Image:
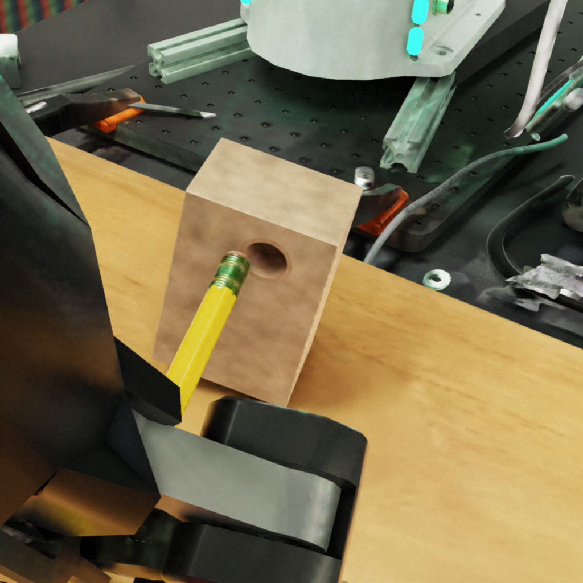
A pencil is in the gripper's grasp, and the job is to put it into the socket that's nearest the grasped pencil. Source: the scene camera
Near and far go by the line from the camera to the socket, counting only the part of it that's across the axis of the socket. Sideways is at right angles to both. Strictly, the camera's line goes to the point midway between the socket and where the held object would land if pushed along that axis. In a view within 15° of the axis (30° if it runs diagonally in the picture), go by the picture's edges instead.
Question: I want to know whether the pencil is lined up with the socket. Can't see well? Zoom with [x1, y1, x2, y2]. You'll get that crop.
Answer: [110, 150, 320, 360]
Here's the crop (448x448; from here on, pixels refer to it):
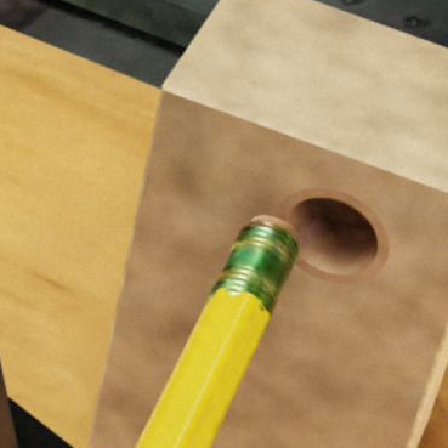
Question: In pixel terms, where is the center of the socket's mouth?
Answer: x=331, y=236
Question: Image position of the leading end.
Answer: x=277, y=227
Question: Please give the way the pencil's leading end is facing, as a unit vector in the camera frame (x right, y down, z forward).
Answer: [0.26, -0.64, 0.73]
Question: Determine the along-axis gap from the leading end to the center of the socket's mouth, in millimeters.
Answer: 10.9
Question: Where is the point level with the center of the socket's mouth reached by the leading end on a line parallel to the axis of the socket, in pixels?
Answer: x=300, y=185
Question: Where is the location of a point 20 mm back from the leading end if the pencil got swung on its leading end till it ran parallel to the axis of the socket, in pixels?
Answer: x=232, y=309
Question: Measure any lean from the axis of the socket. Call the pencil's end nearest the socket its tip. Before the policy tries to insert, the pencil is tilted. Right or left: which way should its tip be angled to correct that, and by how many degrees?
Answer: Right, 2 degrees
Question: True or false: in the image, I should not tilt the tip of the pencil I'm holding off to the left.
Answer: True
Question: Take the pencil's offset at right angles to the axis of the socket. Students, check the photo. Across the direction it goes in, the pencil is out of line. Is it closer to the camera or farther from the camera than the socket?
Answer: Closer
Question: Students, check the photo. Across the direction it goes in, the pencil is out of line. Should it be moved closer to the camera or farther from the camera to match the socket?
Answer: Farther
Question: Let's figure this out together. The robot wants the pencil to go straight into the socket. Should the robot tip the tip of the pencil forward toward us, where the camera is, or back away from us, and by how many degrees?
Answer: Back away from us, 4 degrees.
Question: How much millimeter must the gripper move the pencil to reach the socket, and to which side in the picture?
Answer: 7.3 mm to the right
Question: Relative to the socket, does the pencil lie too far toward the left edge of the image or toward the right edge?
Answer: It lies too far toward the left edge.
